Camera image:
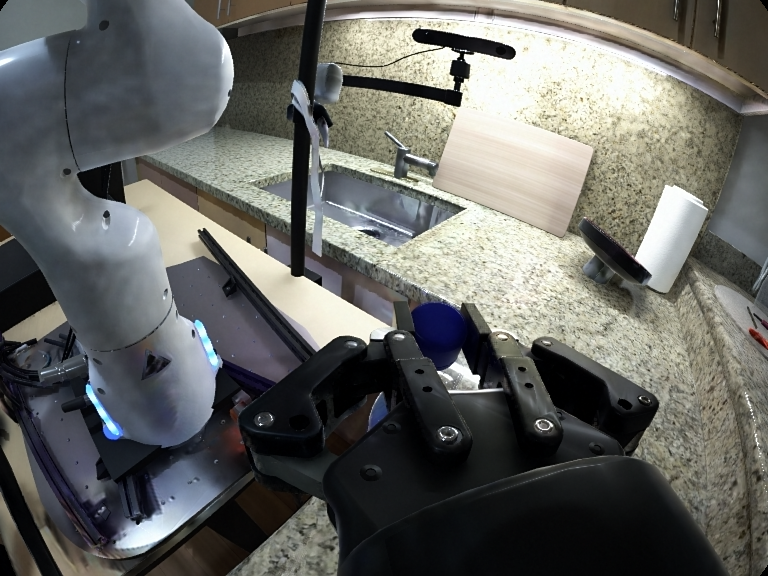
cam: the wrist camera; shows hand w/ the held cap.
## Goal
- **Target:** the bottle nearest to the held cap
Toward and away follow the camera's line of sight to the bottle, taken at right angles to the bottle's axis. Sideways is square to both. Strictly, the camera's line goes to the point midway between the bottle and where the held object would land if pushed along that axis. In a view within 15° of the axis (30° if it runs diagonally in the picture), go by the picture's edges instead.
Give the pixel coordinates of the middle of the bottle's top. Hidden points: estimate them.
(443, 366)
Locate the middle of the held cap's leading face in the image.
(431, 347)
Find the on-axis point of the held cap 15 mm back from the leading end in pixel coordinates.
(436, 330)
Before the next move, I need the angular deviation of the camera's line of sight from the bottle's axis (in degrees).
44°
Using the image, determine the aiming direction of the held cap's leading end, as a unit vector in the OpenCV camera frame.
[-0.04, 0.69, 0.73]
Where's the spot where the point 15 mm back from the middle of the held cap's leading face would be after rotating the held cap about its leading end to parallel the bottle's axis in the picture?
(438, 326)
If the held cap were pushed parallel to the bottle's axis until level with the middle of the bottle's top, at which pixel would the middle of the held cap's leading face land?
(426, 364)
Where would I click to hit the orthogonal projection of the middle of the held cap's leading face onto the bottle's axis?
(449, 350)
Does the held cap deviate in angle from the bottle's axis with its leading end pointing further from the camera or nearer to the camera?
further
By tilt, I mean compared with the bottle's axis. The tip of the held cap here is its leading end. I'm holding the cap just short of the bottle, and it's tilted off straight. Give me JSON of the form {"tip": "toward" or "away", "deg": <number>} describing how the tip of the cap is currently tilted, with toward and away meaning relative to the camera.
{"tip": "away", "deg": 12}
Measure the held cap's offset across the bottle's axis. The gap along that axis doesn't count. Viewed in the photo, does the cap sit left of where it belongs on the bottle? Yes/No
Yes
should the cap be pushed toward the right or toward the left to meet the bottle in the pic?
toward the right
